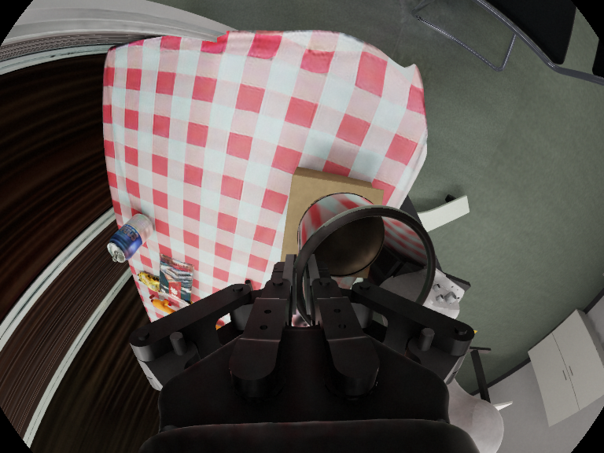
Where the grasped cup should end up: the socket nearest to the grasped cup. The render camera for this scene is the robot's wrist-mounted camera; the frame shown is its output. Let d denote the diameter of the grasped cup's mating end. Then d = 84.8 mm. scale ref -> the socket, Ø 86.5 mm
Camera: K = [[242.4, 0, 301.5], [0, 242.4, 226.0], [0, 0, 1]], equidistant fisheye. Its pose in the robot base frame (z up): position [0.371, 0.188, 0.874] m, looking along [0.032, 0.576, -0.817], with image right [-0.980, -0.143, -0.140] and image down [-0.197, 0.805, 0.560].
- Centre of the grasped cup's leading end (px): (342, 235)

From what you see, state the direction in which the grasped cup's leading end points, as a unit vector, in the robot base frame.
[0.11, 0.35, -0.93]

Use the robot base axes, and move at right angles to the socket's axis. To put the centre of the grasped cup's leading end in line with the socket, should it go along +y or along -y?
+y

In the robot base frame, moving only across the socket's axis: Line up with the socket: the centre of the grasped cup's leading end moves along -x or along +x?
-x

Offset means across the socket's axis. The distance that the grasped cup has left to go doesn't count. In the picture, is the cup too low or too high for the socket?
It's too high in the picture.

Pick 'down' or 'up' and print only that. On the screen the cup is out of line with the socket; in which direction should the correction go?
down
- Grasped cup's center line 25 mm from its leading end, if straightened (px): (347, 241)

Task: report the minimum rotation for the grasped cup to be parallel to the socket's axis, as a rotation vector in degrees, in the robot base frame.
[7, 0, 1]
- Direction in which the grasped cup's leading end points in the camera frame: [-0.02, -0.26, 0.97]
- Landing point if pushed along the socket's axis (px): (328, 223)

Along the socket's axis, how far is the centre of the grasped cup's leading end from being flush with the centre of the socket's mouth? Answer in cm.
Can't tell exactly when looking along the axis: probably 7.00 to 10.20 cm. A look from the side would help.
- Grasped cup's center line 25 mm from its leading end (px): (347, 244)
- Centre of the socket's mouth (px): (334, 227)
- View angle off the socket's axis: 13°

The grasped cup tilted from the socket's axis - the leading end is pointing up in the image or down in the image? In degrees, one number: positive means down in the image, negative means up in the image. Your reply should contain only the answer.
-7
